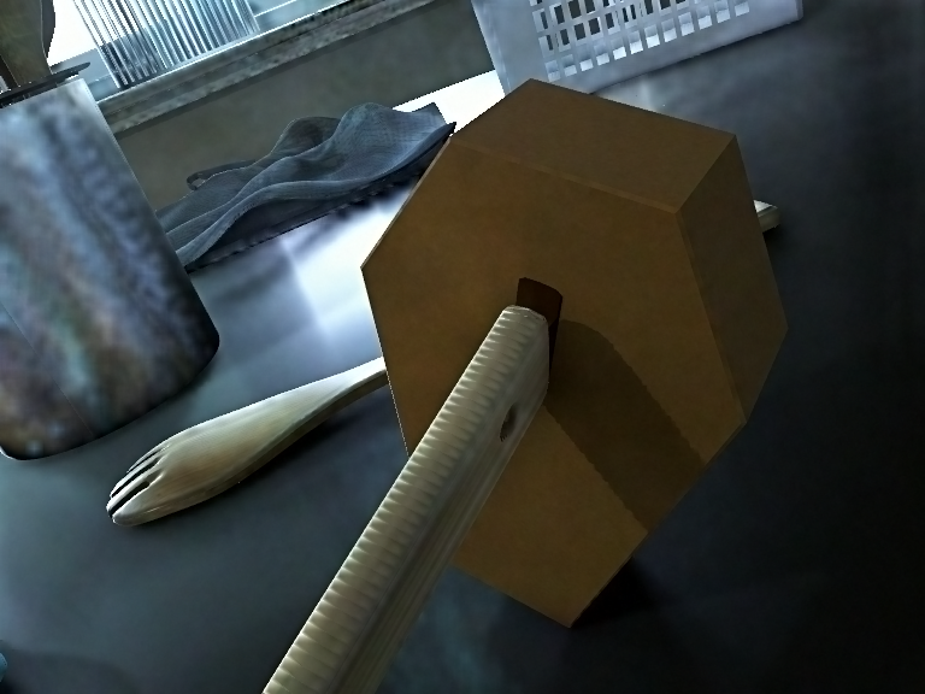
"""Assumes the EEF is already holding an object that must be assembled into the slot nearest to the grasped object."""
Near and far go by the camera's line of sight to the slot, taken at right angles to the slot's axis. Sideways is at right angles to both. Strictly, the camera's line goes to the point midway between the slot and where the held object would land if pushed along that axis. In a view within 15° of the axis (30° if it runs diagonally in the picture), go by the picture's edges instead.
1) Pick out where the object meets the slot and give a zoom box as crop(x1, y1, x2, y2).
crop(60, 100, 600, 640)
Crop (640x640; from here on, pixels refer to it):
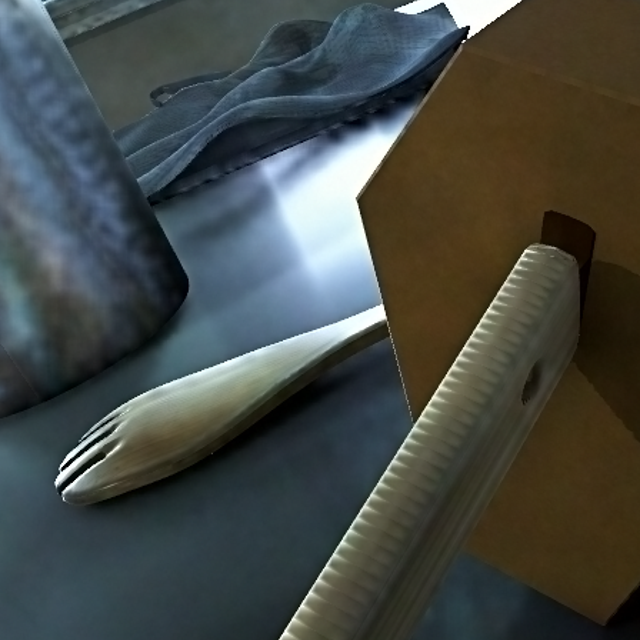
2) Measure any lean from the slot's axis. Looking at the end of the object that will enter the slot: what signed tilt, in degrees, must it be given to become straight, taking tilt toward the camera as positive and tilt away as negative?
-13°
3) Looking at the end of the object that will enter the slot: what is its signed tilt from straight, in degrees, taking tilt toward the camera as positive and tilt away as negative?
13°
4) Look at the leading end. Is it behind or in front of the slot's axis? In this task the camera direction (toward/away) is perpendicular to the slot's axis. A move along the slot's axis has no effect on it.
In front
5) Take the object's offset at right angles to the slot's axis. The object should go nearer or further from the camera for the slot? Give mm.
Further, 1.8 mm.
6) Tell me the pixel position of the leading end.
[561, 288]
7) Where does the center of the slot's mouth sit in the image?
[561, 283]
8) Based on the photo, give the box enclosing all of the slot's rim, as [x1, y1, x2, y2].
[529, 206, 597, 353]
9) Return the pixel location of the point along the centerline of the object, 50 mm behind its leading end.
[377, 575]
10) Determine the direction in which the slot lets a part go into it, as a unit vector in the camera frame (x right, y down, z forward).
[0.51, -0.55, 0.67]
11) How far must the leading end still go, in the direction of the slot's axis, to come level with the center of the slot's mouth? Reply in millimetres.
2.6 mm
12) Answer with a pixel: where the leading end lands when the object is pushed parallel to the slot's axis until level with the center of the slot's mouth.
[569, 279]
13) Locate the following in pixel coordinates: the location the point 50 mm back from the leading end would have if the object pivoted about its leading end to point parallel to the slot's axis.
[366, 525]
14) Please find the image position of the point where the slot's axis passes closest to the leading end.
[553, 292]
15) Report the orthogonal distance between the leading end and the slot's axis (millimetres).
1.9 mm
